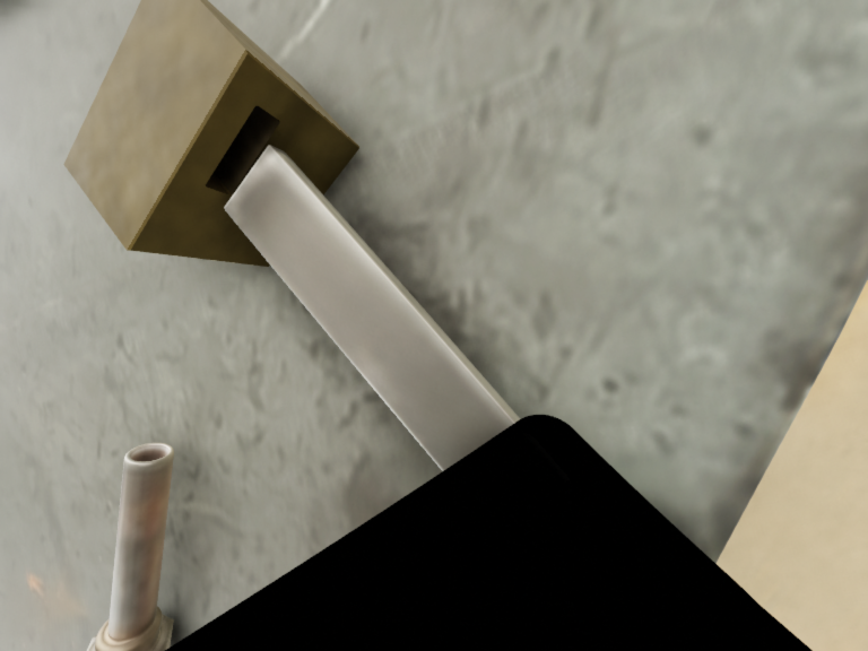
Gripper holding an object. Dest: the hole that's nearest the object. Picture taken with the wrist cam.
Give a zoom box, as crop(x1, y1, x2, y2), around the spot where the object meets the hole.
crop(120, 70, 480, 430)
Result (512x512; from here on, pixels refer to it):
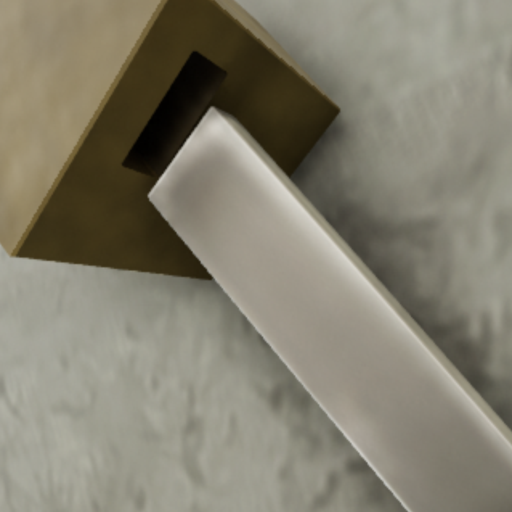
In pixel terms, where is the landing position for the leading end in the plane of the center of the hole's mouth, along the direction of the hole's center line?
(181, 146)
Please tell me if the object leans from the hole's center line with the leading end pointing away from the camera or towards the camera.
Towards
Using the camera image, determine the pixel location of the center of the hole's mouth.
(174, 119)
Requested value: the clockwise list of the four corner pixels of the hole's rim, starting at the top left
(193, 49), (228, 73), (158, 178), (120, 165)
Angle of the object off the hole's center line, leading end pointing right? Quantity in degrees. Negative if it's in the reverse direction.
-0.1
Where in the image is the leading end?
(188, 155)
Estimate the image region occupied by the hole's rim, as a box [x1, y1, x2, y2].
[120, 49, 228, 178]
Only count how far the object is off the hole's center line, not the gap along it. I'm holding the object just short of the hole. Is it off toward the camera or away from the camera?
It's off away from the camera.
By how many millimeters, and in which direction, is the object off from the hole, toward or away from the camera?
4.7 mm away from the camera
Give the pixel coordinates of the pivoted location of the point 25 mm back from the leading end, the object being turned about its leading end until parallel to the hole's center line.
(281, 264)
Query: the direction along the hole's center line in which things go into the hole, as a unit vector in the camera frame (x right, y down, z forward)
[-0.66, -0.74, 0.15]
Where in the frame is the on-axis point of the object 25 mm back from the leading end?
(286, 269)
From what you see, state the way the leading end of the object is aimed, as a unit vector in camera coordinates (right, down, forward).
[-0.66, -0.75, 0.05]
